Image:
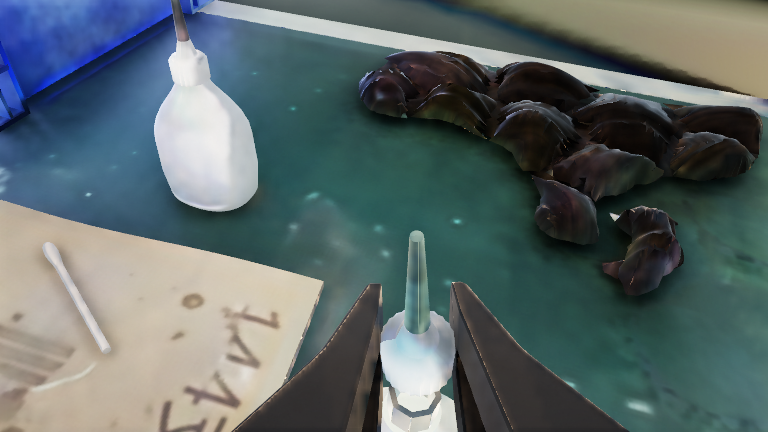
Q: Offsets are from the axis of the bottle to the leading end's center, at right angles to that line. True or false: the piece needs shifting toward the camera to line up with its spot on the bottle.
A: True

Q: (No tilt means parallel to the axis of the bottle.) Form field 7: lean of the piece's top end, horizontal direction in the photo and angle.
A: Left, 4°

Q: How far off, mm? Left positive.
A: 1 mm

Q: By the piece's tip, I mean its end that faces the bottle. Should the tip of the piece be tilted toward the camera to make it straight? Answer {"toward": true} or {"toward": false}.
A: {"toward": true}
